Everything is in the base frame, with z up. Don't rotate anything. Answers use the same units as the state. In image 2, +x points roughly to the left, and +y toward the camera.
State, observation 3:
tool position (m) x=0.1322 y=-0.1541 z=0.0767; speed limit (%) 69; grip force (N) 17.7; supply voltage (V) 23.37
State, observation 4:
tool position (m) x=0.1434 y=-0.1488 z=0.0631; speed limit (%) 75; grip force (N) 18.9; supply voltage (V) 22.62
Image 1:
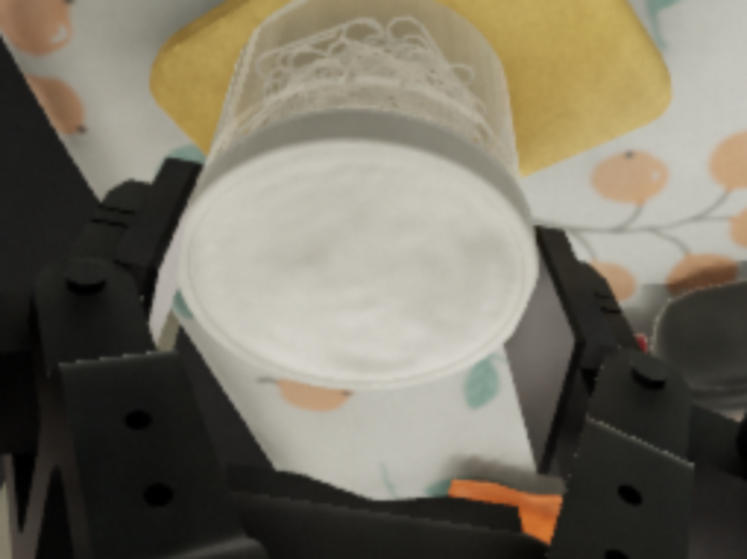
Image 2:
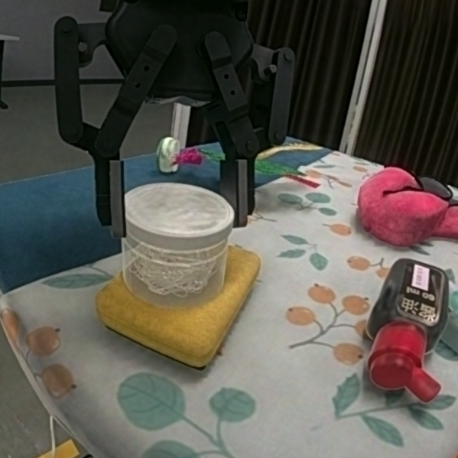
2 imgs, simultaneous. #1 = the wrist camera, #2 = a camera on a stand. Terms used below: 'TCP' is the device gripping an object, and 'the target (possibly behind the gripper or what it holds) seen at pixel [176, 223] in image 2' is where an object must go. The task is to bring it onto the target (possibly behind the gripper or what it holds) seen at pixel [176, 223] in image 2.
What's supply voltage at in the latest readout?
22.62 V

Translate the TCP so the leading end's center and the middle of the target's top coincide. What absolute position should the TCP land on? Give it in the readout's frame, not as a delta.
x=0.1434 y=-0.1486 z=0.0605

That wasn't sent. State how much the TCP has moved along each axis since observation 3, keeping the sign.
x=0.0112 y=0.0053 z=-0.0136
